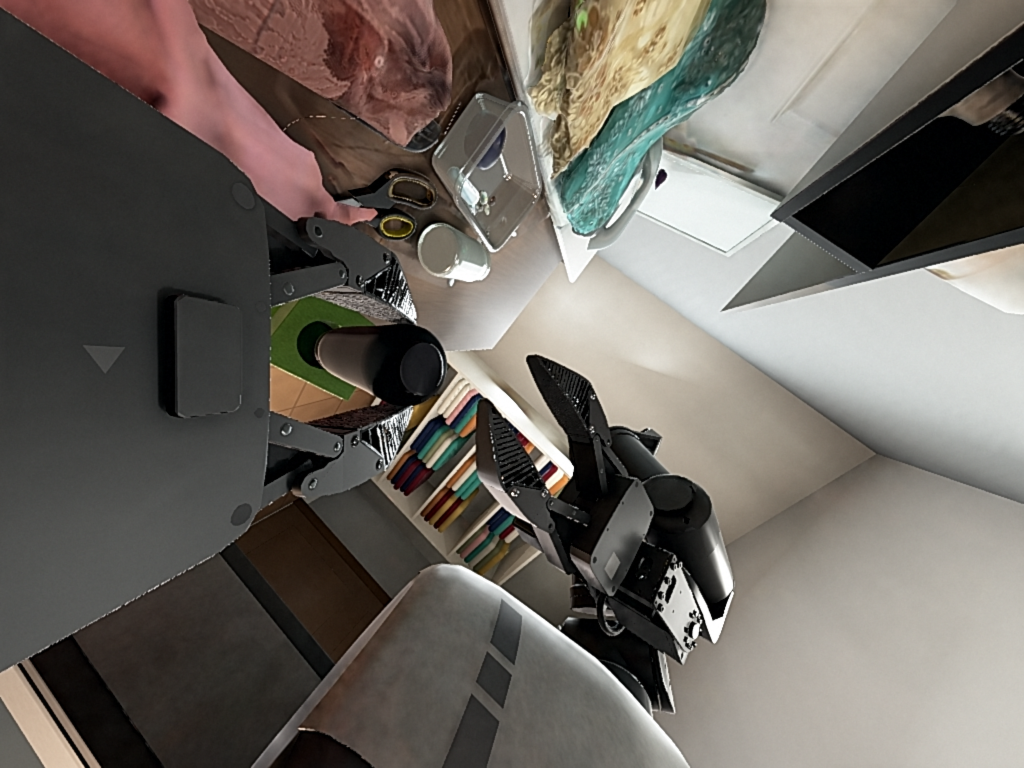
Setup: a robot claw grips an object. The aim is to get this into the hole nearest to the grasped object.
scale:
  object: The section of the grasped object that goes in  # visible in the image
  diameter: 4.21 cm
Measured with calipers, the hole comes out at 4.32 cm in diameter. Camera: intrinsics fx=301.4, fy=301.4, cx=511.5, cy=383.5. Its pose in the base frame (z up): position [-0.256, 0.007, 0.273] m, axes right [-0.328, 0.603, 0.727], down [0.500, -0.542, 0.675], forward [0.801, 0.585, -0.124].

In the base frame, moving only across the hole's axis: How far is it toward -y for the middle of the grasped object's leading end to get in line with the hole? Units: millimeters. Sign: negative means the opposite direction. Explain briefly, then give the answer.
Move toward the bottom of the picture ≈ -2.6 mm, along [0.56, -0.64, 0.53]
Move further from the camera ≈ -3.5 mm, along [0.47, 0.77, 0.44]
y: -2.6 × -0.64 + -3.5 × 0.77 = -1.0 mm
Answer: 1.0
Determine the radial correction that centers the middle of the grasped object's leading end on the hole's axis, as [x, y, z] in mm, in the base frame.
[-3.1, -1.0, -2.9]
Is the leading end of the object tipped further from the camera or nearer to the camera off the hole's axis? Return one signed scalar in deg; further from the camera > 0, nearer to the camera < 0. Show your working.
If it were straight, the object would be seen about 20° from end-on
It's seen about 18° from end-on
Its rear end leans 20 - 18 = 2° nearer to the camera, so its leading end points further from the camera
Answer: 2
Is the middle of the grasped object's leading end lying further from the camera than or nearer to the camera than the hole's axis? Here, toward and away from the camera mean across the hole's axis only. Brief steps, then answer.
Leading end at (339, 350), hole at (325, 345)
Gap along the axis ≈ 23.1 mm
Pushed straight in, it lands at (329, 348)
Its miss has a component of 4.4 px further from the camera
Scale that way ≈ 1.26 px/mm
Offset = 4.4 / 1.26 = 3.5 mm
Answer: further
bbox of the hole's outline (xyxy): [296, 320, 351, 369]
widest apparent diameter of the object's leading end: 48 px
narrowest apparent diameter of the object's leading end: 44 px
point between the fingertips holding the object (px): (409, 363)
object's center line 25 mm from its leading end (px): (350, 353)
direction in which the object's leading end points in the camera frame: [-0.73, -0.15, 0.66]
